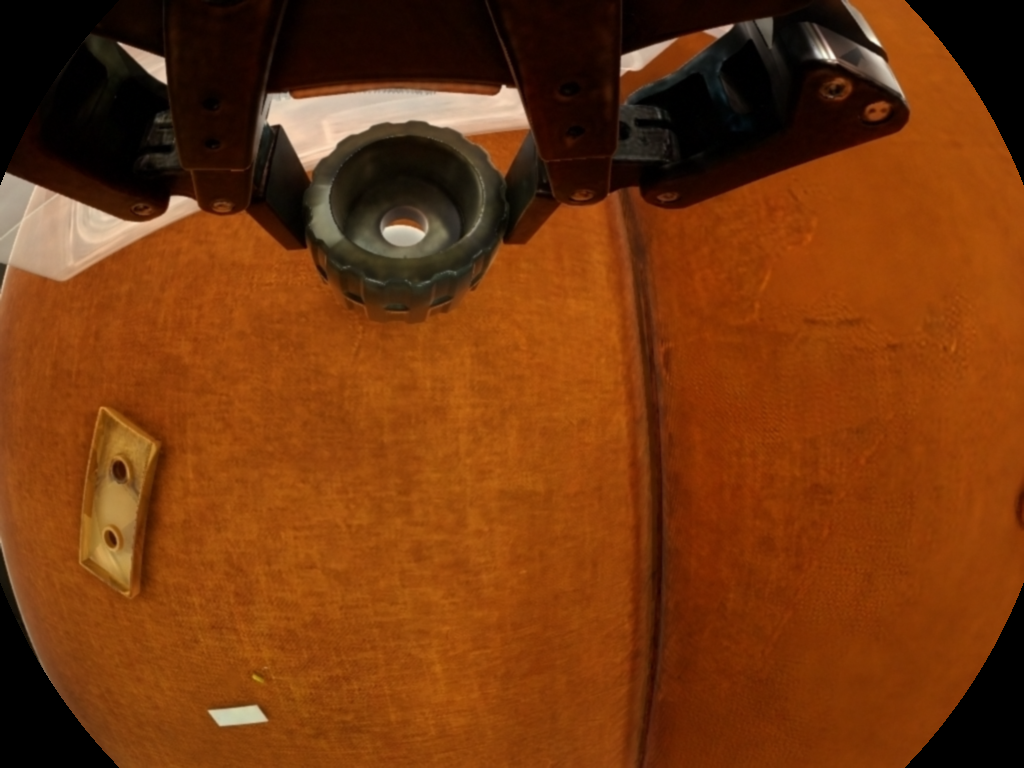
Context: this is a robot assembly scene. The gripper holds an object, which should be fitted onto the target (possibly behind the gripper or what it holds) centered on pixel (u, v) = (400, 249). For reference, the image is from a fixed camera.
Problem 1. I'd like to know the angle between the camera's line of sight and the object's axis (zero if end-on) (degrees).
28 degrees
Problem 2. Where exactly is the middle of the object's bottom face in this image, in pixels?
(403, 239)
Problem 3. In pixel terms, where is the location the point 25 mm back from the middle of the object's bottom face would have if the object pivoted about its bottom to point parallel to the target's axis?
(407, 198)
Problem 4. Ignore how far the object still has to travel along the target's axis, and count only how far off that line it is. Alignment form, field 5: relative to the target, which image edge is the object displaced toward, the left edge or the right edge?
Right edge
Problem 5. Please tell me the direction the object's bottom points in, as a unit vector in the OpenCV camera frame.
[-0.29, 0.10, 0.95]
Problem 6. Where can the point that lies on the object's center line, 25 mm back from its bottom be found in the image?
(406, 199)
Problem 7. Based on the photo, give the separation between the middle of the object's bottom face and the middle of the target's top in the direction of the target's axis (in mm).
12.6 mm
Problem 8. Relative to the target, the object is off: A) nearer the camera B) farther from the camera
A
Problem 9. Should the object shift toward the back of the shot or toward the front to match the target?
Toward the back
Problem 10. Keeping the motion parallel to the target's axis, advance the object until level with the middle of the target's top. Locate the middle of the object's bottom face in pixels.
(401, 255)
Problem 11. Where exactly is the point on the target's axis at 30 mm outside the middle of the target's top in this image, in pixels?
(404, 206)
